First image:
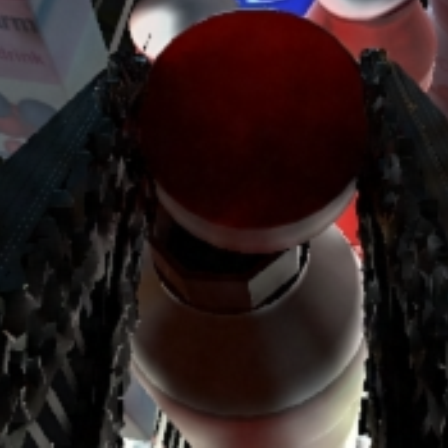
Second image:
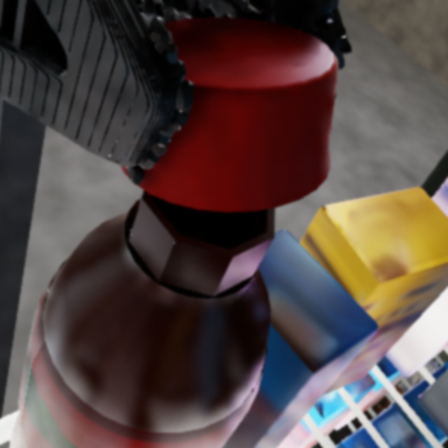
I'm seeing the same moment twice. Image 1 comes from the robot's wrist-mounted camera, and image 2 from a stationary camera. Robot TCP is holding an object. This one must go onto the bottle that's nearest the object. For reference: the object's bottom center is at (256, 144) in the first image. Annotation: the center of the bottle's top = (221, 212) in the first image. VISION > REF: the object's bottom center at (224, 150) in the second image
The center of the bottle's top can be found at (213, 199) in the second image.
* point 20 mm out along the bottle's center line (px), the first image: (206, 144)
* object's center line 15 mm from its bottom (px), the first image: (254, 114)
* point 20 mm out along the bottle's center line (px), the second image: (251, 110)
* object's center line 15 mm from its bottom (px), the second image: (229, 53)
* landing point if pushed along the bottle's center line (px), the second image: (194, 221)
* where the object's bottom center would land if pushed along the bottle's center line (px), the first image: (263, 198)

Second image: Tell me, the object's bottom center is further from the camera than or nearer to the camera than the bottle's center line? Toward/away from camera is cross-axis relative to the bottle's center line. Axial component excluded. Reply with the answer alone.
nearer

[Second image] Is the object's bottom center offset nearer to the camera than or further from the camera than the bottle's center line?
nearer

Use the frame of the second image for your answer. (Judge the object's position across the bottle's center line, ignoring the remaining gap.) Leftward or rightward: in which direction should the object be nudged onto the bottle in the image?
Rightward

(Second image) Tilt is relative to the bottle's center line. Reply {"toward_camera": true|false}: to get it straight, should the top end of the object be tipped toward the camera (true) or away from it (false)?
{"toward_camera": true}

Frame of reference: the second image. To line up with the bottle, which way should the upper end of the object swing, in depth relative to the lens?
Toward the lens

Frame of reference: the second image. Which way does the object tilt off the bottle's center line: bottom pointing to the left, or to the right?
right

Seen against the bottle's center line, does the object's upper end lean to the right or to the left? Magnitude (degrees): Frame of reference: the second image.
left, 17.1°

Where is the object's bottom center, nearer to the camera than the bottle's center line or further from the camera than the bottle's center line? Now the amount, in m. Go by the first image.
further, 0.0012 m

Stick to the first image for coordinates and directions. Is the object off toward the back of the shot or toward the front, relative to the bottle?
Toward the back

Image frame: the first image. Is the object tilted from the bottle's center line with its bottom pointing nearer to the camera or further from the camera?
further

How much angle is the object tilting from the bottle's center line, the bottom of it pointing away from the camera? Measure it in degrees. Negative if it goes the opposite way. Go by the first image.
18.5
